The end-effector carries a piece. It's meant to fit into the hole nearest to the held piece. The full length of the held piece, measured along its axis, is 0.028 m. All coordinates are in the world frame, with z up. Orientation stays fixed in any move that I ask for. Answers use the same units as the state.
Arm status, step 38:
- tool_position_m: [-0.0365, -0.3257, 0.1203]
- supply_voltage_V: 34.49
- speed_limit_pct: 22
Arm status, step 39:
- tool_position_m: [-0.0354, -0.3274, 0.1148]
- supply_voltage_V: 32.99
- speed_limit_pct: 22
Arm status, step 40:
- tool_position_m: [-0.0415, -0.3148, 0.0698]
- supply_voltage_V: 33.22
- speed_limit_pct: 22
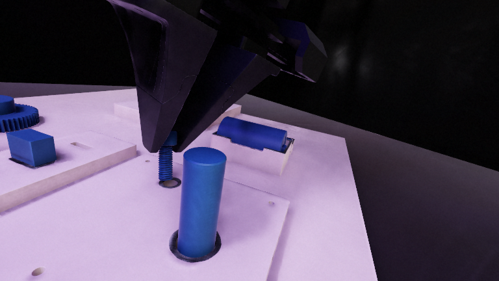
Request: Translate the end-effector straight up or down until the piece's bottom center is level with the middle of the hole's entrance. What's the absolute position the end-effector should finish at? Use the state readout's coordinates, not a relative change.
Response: [-0.0415, -0.3148, 0.0665]
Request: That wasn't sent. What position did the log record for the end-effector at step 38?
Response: [-0.0365, -0.3257, 0.1203]
